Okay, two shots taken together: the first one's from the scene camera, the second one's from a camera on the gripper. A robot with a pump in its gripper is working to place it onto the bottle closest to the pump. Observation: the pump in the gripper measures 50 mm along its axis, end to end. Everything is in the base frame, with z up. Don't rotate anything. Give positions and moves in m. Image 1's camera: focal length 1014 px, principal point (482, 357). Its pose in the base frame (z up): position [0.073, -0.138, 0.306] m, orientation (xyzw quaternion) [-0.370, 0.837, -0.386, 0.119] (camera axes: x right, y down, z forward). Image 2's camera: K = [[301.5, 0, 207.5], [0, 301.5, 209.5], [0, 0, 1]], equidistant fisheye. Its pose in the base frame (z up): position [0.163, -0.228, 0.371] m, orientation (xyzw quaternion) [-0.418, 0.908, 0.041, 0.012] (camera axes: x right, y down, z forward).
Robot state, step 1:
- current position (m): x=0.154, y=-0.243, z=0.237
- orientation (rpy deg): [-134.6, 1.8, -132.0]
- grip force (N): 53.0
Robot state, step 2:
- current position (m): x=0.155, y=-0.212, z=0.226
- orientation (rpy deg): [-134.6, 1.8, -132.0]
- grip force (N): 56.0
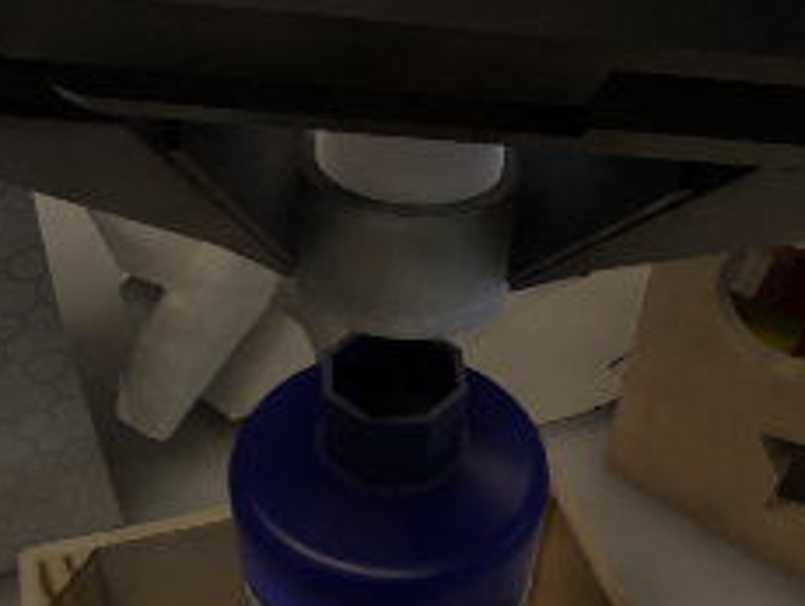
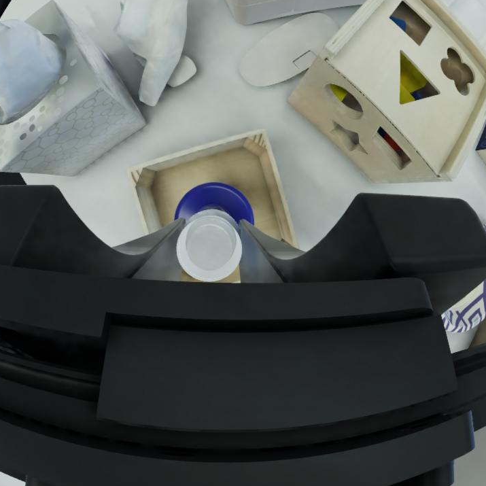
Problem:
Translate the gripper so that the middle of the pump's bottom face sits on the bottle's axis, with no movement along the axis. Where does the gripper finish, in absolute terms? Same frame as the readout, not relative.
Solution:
x=0.158, y=-0.214, z=0.226
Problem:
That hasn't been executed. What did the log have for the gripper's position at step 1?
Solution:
x=0.154, y=-0.243, z=0.237
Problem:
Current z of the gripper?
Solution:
0.226 m
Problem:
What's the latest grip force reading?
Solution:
56.0 N
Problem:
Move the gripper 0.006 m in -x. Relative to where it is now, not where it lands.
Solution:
x=-0.006, y=0.000, z=0.000
